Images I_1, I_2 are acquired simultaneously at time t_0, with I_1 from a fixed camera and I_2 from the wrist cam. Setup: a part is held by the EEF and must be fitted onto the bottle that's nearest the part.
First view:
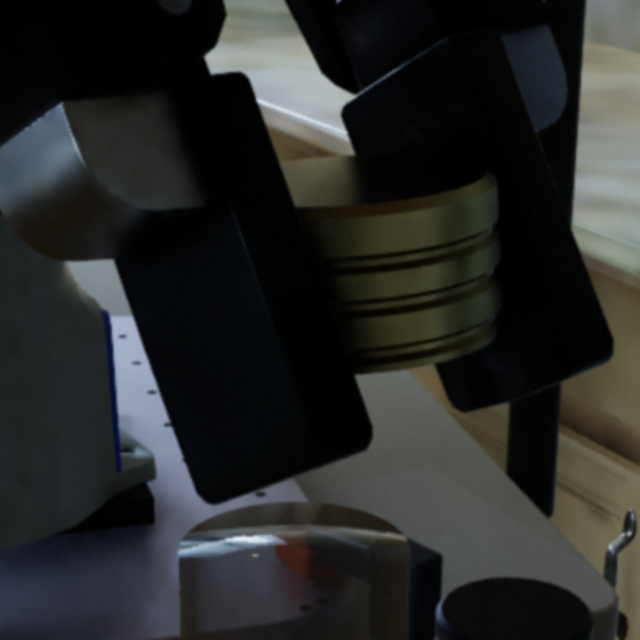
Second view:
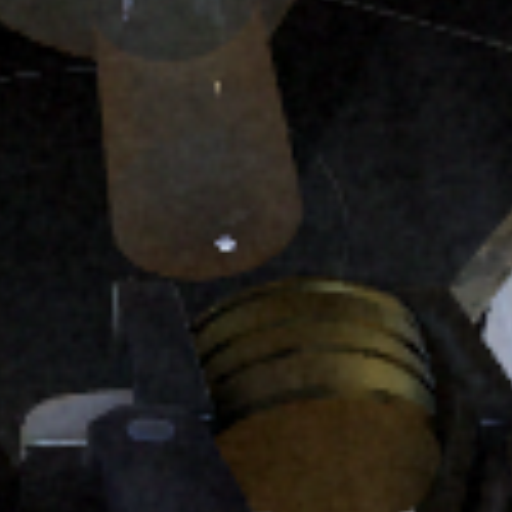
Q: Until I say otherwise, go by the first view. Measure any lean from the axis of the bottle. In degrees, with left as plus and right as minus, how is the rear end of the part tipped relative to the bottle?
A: +5°
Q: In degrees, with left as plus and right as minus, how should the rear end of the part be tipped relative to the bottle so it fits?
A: -5°
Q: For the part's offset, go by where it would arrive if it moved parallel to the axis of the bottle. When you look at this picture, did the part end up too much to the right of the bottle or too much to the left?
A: right
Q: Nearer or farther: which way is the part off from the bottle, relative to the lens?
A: Farther
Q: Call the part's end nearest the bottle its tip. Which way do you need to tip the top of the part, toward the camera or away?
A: toward
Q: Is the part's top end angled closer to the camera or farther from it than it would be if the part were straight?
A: It's angled farther from the camera.
